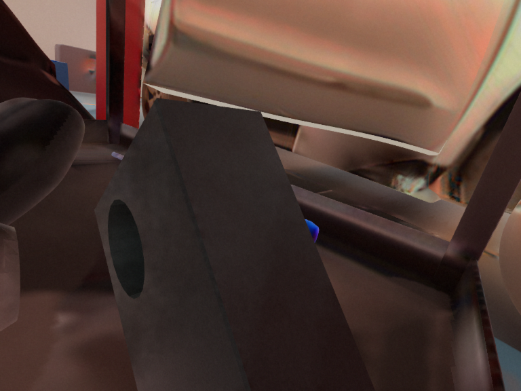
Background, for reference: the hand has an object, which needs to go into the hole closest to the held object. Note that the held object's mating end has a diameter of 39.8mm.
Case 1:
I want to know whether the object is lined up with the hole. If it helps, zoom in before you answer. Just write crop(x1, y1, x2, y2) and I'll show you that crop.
crop(0, 120, 240, 360)
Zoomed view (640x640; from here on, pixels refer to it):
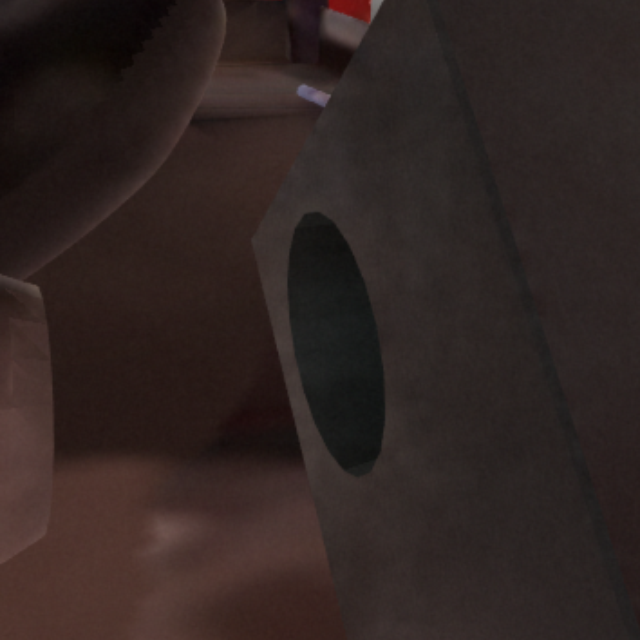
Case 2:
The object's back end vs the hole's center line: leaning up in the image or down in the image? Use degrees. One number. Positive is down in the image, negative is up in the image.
-5.7
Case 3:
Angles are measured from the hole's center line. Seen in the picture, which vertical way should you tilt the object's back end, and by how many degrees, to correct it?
Down, 5.7°
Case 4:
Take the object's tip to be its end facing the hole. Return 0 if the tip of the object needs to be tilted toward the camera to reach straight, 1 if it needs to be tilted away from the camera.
0
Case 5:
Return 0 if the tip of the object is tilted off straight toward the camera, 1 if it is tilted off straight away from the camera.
1
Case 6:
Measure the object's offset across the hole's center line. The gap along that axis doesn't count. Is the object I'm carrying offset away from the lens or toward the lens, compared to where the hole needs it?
It's offset away from the lens.
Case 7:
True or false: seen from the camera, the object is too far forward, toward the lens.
False
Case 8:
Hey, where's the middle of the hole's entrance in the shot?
(330, 343)
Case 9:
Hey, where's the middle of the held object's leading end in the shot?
(37, 408)
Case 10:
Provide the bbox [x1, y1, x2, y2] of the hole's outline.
[287, 211, 384, 476]
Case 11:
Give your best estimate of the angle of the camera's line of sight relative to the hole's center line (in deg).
73.3°
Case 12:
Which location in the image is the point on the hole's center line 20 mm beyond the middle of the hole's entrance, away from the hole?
(175, 378)
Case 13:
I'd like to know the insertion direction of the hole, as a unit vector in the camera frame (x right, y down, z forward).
[0.71, -0.11, 0.69]
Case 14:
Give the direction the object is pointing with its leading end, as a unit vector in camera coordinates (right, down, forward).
[0.69, 0.00, 0.72]
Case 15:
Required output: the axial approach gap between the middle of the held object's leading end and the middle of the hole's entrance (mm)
33.6 mm
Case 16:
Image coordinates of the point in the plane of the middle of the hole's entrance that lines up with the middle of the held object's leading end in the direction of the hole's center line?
(288, 351)
